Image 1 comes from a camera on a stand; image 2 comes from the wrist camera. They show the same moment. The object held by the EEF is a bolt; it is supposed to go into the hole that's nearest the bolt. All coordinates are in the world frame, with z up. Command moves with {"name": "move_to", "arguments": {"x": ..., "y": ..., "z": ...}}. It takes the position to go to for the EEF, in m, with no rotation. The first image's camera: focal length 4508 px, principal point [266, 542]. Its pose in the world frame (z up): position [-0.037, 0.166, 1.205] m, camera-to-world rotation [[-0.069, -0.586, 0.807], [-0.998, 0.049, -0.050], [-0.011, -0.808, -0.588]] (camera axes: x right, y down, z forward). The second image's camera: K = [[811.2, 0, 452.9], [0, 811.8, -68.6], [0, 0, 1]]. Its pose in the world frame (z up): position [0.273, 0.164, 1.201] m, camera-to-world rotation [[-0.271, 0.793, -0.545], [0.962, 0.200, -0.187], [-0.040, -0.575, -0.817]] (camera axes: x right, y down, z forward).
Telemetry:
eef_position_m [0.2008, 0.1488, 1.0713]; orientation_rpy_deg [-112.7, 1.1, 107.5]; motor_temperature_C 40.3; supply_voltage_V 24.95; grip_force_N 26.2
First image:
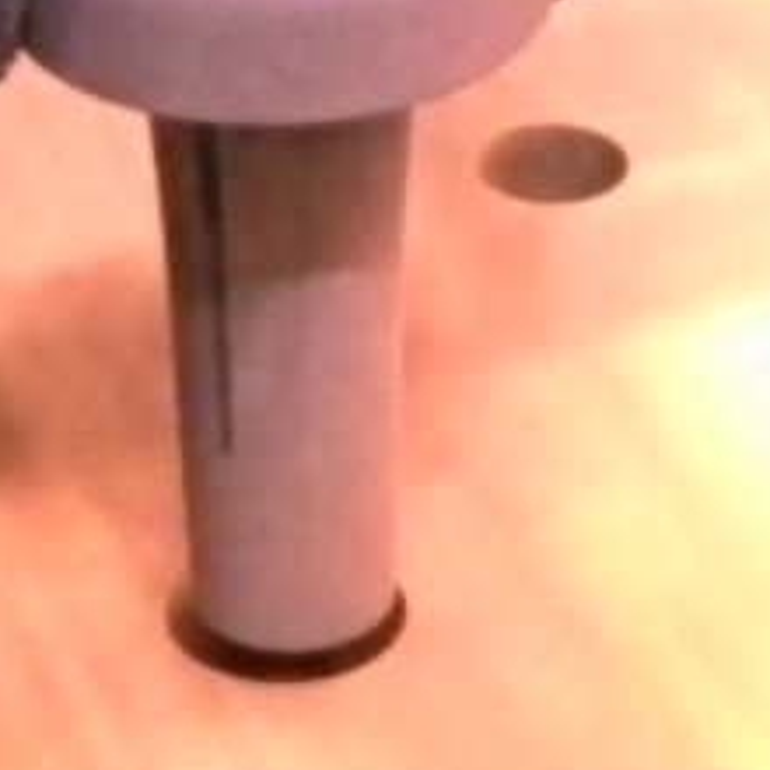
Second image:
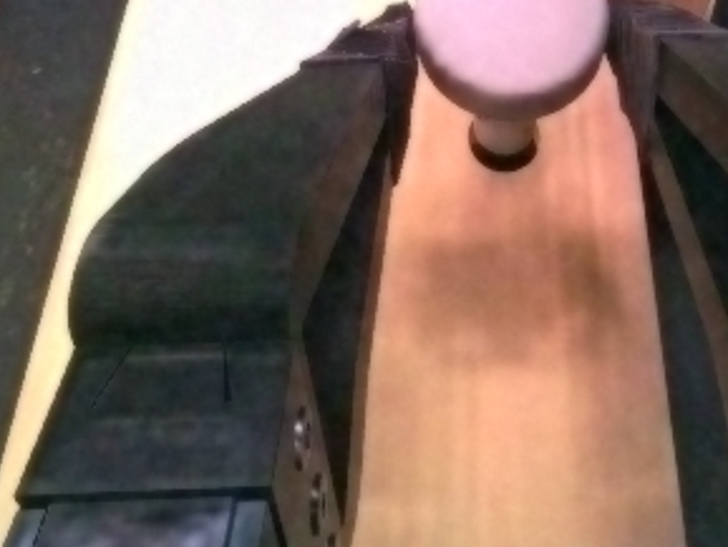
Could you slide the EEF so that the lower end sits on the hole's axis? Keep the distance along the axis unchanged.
{"name": "move_to", "arguments": {"x": 0.2024, "y": 0.1493, "z": 1.0713}}
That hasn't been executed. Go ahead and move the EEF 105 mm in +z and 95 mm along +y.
{"name": "move_to", "arguments": {"x": 0.2008, "y": 0.2438, "z": 1.1763}}
